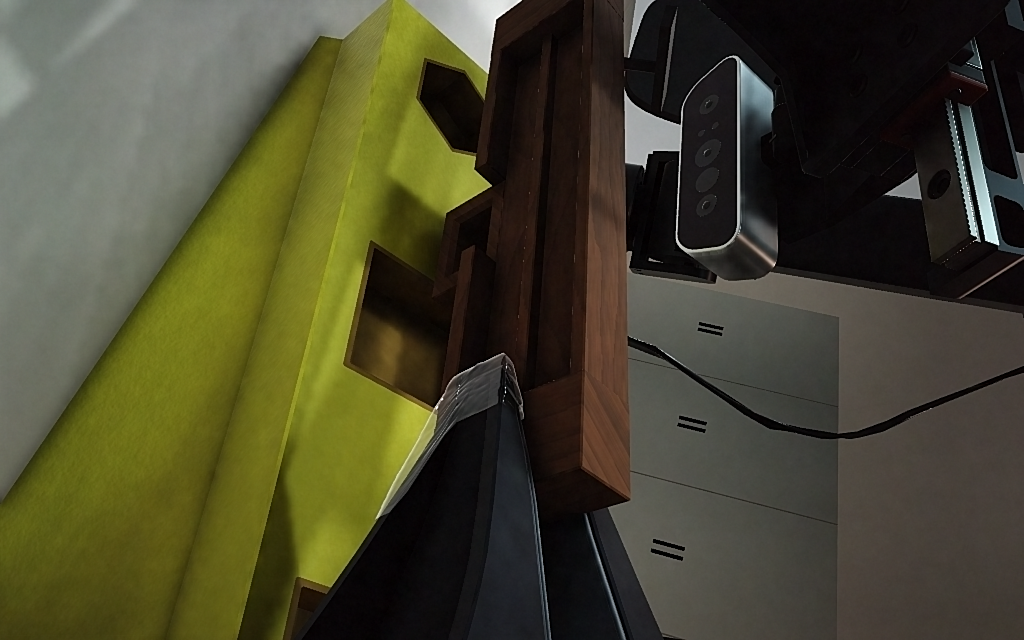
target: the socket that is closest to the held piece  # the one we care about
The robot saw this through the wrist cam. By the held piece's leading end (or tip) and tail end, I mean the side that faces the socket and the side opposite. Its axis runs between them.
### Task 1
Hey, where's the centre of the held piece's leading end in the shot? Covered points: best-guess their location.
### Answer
x=483, y=289

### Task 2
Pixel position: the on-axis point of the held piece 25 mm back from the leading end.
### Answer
x=561, y=249

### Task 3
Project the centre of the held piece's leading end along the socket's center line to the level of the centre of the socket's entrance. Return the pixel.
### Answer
x=473, y=294

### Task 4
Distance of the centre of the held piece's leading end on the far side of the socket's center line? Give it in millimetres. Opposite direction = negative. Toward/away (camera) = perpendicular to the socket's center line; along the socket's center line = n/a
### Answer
24.4

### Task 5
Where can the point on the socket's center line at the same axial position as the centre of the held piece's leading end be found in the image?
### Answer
x=432, y=332

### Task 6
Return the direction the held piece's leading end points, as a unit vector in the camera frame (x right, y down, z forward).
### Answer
[-0.76, 0.36, 0.55]

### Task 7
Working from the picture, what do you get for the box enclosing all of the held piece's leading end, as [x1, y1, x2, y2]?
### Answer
[430, 212, 527, 365]

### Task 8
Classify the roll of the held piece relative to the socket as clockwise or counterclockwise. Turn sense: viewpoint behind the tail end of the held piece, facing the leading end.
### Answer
clockwise

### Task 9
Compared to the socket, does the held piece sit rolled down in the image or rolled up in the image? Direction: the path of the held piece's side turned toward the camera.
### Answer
up

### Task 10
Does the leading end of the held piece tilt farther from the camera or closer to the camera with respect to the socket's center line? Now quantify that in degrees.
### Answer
3.3 deg closer

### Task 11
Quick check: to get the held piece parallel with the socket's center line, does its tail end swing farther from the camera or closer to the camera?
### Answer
closer

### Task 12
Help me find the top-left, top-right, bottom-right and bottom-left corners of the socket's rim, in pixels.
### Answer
x=374, y=247, x=482, y=317, x=469, y=427, x=349, y=362
